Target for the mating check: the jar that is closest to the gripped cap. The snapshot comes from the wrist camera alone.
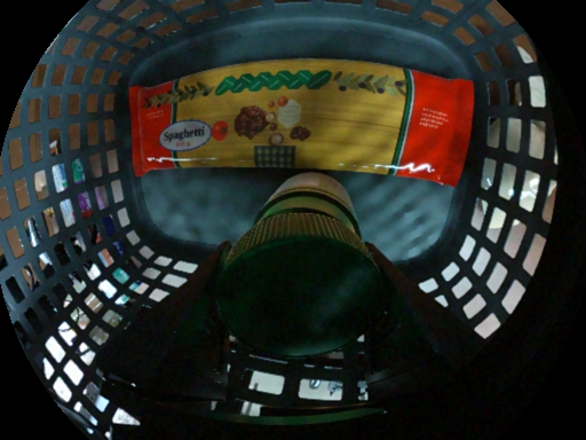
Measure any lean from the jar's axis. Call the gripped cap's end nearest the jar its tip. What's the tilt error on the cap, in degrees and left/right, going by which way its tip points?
10° left

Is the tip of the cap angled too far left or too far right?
Too far left

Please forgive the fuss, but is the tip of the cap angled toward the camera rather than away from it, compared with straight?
No

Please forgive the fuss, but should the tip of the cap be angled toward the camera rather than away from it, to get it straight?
Yes

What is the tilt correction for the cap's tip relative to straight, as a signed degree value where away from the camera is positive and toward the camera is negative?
-4°
